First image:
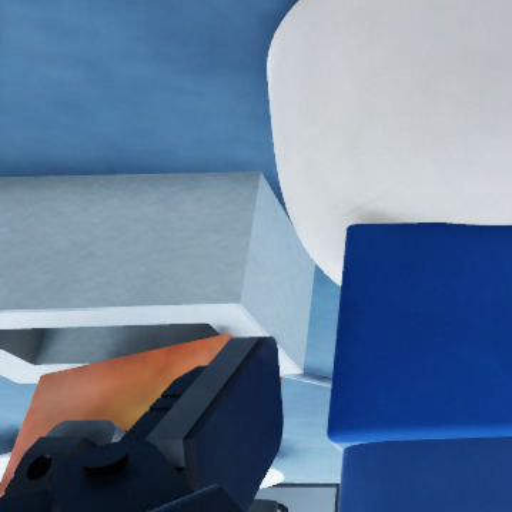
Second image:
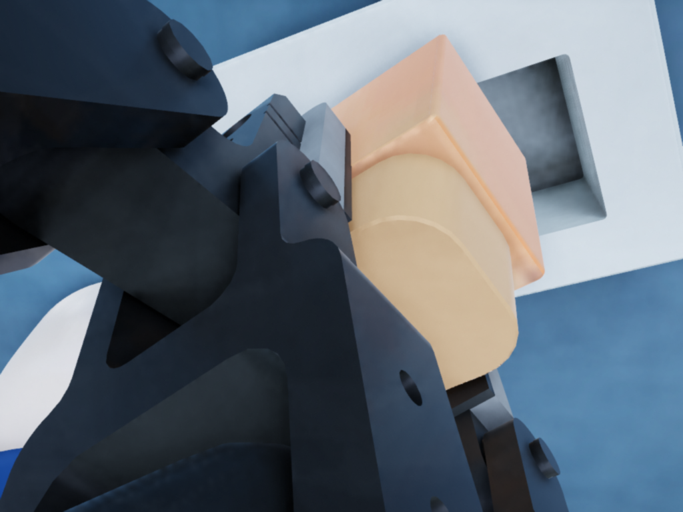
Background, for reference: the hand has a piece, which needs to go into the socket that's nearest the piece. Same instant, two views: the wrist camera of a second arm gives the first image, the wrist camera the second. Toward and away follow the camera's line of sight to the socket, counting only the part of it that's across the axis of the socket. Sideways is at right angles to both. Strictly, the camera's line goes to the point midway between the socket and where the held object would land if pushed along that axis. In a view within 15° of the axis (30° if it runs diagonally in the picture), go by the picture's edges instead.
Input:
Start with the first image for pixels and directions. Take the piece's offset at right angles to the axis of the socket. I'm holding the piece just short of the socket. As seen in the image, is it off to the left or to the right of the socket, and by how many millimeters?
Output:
To the right, 15.2 mm
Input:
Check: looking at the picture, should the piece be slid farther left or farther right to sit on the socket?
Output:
Farther left
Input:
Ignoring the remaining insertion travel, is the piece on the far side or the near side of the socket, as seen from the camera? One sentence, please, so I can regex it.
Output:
It is on the far side.
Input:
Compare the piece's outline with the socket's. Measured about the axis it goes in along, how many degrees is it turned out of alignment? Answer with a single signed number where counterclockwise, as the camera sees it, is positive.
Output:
+15 degrees
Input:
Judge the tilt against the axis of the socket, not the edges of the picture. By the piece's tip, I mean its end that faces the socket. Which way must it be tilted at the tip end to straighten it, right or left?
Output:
left
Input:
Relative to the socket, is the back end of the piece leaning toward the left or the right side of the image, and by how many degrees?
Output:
Toward the left side, 3 degrees
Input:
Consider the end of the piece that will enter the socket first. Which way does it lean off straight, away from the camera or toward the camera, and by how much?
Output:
Away from the camera, 12°
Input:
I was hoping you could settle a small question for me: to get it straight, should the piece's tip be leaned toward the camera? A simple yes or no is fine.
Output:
Yes
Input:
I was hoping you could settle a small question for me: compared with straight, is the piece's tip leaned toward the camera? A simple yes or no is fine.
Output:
No
